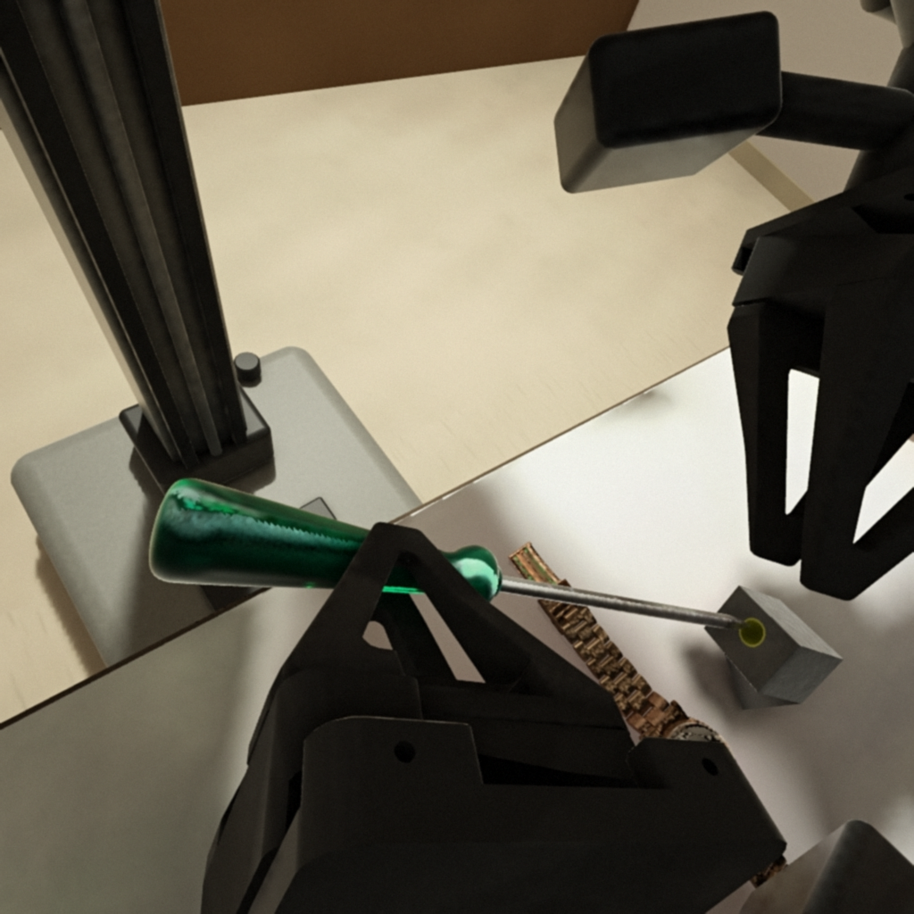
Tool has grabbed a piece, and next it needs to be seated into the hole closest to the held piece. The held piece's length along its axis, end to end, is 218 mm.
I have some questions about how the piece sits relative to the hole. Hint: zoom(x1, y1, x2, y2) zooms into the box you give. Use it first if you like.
zoom(700, 580, 800, 680)
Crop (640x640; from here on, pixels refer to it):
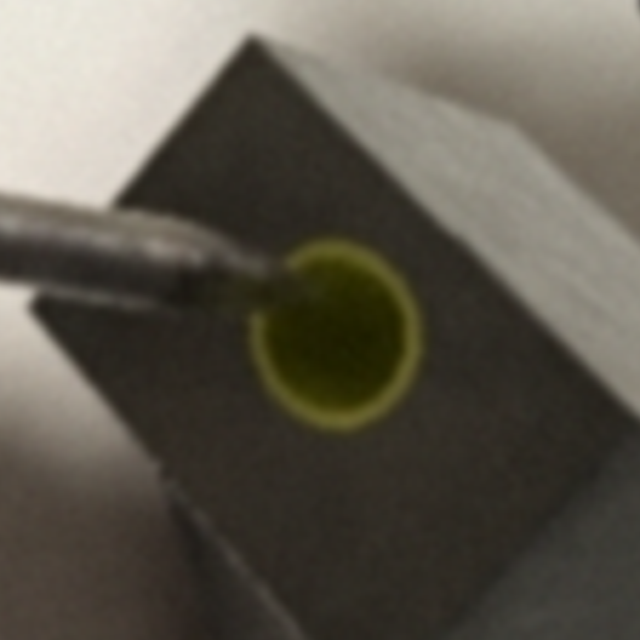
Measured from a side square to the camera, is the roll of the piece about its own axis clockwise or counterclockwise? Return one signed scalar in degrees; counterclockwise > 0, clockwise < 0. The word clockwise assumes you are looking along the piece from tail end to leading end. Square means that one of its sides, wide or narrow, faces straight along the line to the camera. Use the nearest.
-30
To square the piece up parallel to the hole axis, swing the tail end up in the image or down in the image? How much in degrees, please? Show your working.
Leading end at [317, 290]
20 mm back along its center line: [92, 252]
If it were straight, that would be at [103, 221]
The difference has a component of 33.5 px down in the image
At about 16.61 px/mm, that's 33.5 / 16.61 = 2.0 mm
Its tail end leans asin(2.0 / 20) = 6° that way, so its leading end points up in the image
Answer: 6° up
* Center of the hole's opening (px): [333, 334]
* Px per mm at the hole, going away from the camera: 15.0
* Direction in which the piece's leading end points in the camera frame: [0.89, 0.23, 0.39]
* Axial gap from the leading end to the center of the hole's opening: 1.9 mm
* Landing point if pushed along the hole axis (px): [337, 296]
